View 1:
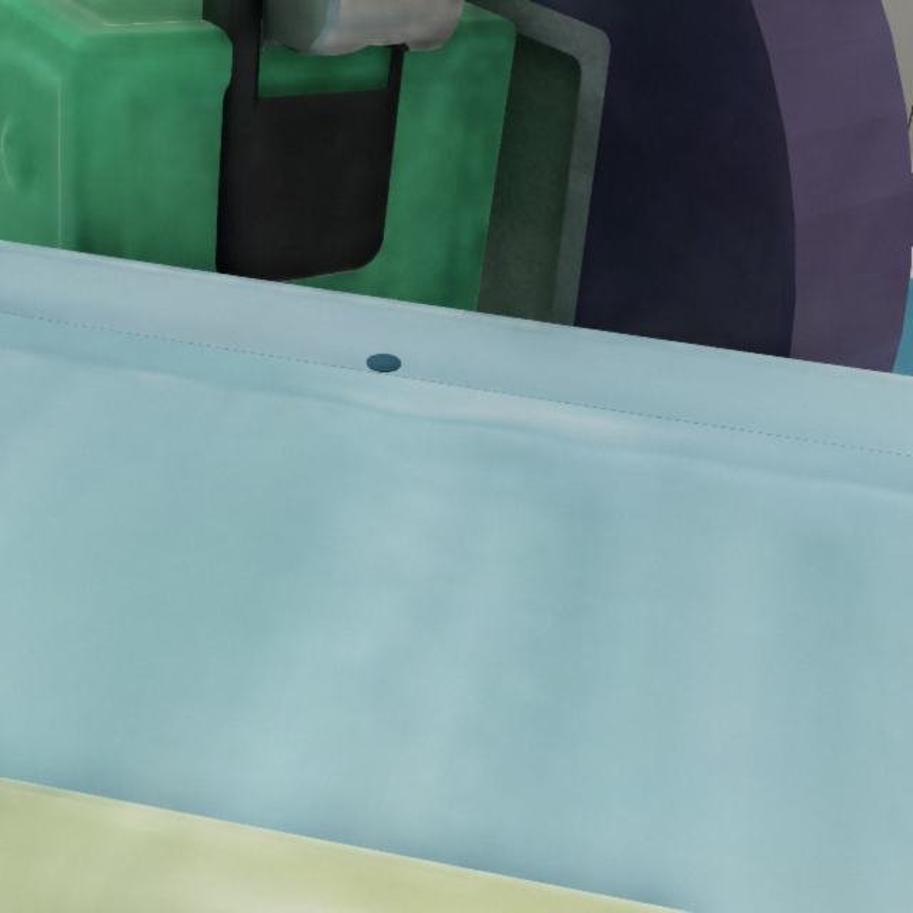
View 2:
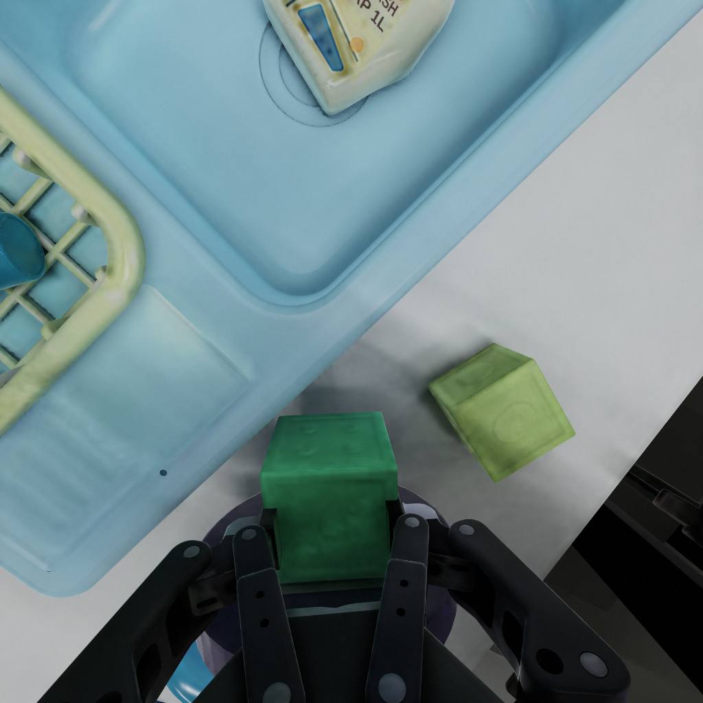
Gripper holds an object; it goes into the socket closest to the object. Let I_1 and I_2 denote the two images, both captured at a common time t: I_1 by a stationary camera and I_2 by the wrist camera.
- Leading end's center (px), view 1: (369, 170)
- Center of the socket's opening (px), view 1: (419, 205)
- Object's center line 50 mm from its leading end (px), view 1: (14, 211)
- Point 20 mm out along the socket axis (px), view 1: (295, 232)
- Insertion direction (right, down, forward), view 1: [0.79, -0.27, 0.55]
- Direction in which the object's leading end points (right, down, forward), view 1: [0.79, -0.21, 0.57]
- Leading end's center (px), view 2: (335, 536)
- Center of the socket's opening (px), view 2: (325, 539)
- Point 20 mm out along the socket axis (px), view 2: (322, 504)
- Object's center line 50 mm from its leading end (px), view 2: (331, 445)
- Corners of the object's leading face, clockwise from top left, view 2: (287, 503), (383, 498), (399, 578), (272, 586)
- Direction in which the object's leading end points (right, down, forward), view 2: [0.03, 0.96, 0.26]
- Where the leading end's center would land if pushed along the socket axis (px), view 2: (336, 544)
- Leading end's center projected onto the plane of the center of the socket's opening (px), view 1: (397, 164)
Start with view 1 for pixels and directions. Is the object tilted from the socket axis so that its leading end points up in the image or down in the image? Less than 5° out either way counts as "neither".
neither
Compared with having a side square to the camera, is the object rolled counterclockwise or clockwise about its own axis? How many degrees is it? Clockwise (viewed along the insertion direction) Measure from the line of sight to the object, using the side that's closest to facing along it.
Clockwise, 23°
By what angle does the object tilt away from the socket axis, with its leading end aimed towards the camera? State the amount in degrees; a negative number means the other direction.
-1
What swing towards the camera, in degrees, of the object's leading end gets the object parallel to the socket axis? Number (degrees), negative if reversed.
1
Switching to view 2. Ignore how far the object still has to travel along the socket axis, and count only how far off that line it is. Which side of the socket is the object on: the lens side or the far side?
the lens side
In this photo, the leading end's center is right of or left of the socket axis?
Right
